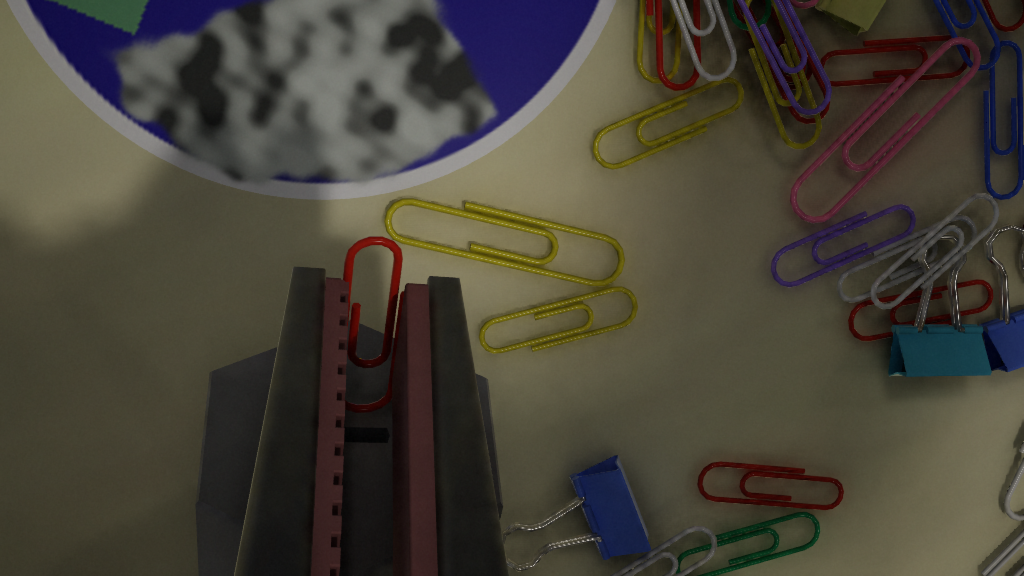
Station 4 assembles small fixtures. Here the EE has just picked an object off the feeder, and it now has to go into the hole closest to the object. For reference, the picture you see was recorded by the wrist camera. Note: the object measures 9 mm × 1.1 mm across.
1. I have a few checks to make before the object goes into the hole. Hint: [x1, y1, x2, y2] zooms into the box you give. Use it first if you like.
[200, 220, 500, 520]
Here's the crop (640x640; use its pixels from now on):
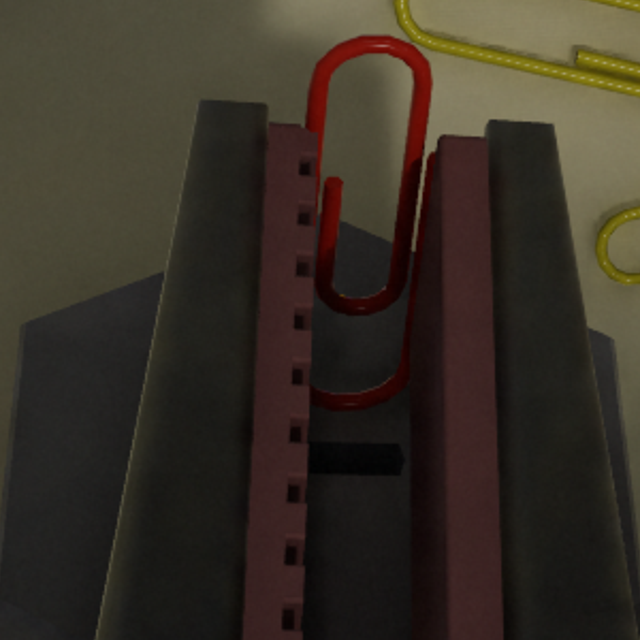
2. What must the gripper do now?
Turn the object 5° clockwise, as seen from its rear end. Shift the object 0.11 cm left and 0.34 cm closer to the camera. Then guide it straight in.
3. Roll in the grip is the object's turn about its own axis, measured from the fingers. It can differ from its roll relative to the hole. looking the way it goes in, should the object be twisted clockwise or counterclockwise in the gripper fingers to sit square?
clockwise
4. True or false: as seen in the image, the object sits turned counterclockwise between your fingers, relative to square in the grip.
True
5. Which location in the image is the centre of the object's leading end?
(346, 408)
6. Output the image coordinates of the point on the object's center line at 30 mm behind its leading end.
(383, 81)
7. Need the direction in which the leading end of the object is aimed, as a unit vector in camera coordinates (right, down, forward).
[-0.16, 0.73, 0.67]
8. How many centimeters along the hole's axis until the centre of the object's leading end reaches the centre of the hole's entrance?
0.14 cm
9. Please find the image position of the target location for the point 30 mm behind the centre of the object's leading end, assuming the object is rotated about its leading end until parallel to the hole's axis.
(378, 79)
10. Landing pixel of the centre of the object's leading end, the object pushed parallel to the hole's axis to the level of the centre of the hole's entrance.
(345, 421)
